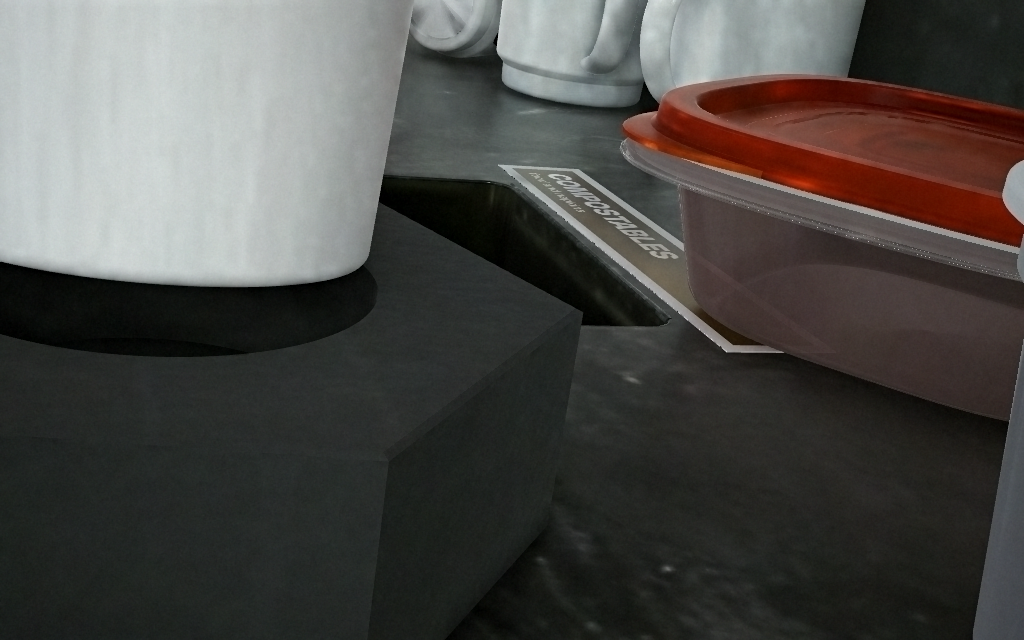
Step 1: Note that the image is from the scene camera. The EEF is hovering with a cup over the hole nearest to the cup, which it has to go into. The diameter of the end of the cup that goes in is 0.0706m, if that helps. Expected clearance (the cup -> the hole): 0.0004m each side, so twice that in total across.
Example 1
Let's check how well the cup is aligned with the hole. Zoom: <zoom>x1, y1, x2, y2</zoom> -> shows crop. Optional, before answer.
<zoom>0, 0, 580, 580</zoom>
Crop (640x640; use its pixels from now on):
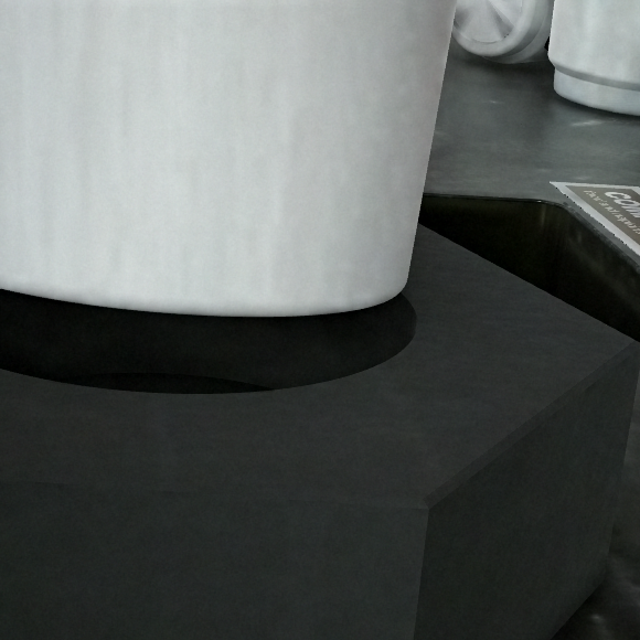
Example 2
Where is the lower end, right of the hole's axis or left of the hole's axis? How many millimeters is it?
0 mm
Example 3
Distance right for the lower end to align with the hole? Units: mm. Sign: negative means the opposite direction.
0
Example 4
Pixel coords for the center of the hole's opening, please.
[168, 297]
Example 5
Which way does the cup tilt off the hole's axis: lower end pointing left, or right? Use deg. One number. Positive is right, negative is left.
-1.4
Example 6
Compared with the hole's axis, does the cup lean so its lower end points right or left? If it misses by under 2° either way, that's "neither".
neither
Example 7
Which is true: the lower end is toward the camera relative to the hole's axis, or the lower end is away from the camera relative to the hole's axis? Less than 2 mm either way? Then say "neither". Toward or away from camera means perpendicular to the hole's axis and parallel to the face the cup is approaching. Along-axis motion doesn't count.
neither
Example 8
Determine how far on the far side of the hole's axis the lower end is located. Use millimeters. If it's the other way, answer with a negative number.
0
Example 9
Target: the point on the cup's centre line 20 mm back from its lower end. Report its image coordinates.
[179, 126]
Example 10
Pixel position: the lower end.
[168, 267]
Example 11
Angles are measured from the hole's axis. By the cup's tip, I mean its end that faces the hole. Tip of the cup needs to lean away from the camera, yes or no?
Yes
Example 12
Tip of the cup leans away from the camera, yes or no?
No
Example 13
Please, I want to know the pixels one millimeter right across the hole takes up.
7.2
